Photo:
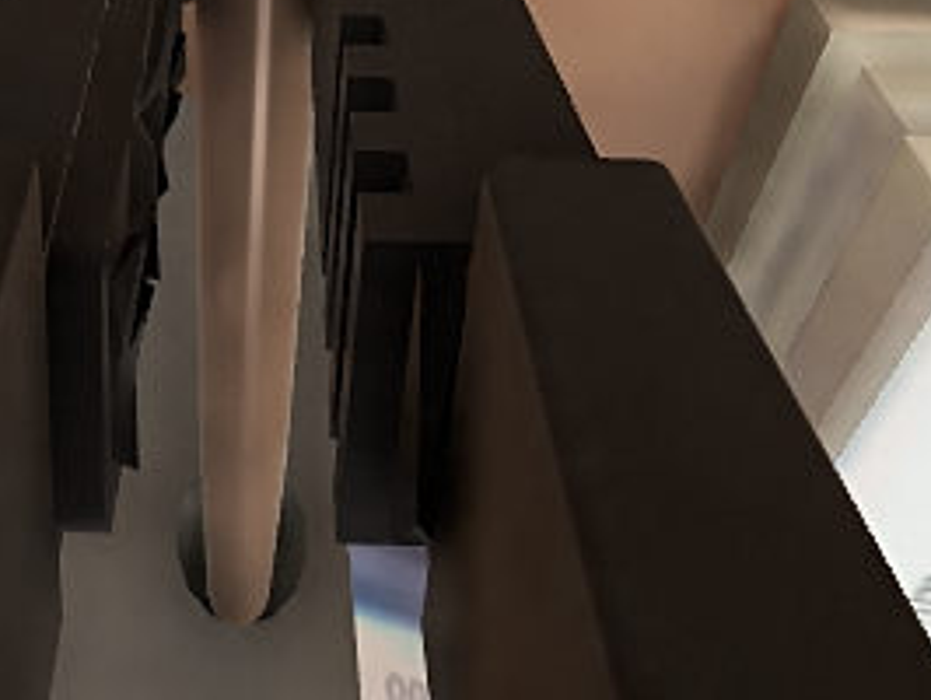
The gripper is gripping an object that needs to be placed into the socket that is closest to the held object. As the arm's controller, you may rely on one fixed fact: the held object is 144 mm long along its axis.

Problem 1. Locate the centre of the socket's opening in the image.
(240, 537)

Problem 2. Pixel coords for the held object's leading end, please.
(238, 597)

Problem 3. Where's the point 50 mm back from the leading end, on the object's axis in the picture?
(251, 175)

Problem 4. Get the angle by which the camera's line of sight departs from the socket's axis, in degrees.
22°

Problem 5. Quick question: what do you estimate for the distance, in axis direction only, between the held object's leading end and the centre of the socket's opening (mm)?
2 mm

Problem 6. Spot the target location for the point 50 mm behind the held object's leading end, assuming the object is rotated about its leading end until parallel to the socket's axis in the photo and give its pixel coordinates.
(261, 266)

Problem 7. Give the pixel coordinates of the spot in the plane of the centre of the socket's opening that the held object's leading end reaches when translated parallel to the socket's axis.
(237, 607)

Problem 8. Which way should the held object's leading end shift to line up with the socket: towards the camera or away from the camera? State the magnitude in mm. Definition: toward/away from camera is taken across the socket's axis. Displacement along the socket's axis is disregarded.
Away, 5 mm

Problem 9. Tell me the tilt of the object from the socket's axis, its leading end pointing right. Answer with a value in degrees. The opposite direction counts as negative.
1

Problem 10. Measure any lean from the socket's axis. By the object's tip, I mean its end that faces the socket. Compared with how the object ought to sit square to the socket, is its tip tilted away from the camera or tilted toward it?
Toward it

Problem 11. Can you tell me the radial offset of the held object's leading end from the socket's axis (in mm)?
5 mm

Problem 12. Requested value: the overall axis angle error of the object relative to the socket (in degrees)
8°
